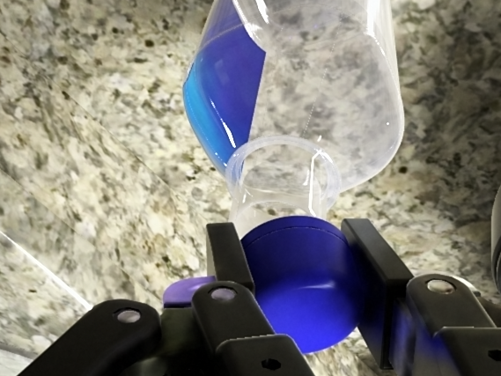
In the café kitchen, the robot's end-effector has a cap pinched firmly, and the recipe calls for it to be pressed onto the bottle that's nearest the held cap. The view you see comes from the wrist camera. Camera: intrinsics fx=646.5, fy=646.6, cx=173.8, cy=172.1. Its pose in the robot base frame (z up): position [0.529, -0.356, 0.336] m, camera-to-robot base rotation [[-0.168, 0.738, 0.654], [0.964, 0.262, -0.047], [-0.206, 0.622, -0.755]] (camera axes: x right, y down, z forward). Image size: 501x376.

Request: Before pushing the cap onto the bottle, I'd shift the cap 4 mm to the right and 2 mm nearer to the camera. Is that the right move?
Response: Not yet. That move goes the wrong way. Tilt the cap's back end 14 degrees to the left, pivoting on its leading end. Shift the cap 4 mm to the left and 2 mm nearer to the camera. Then slide it straight on.
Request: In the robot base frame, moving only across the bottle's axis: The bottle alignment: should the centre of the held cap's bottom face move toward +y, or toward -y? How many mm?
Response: 5 mm -y
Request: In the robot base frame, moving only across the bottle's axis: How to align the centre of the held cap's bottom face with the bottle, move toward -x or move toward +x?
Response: -x
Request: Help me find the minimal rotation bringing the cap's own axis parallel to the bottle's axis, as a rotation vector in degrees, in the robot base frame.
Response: [13, 4, 0]
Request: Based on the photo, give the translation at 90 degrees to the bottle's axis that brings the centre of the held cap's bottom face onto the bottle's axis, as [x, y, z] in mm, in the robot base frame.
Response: [-1.5, -4.7, 0.0]
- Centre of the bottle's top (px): [275, 233]
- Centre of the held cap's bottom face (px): [289, 259]
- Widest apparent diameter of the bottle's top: 97 px
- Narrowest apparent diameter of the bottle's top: 69 px
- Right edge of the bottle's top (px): [325, 239]
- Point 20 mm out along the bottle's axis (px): [268, 292]
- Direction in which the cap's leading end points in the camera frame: [-0.03, -0.61, 0.79]
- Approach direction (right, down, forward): [0.21, -0.62, 0.76]
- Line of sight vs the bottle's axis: 44 degrees
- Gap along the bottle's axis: 6 mm
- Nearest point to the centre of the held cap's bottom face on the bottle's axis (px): [273, 250]
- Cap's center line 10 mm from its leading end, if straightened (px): [286, 289]
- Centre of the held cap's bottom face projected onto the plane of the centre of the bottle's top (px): [291, 241]
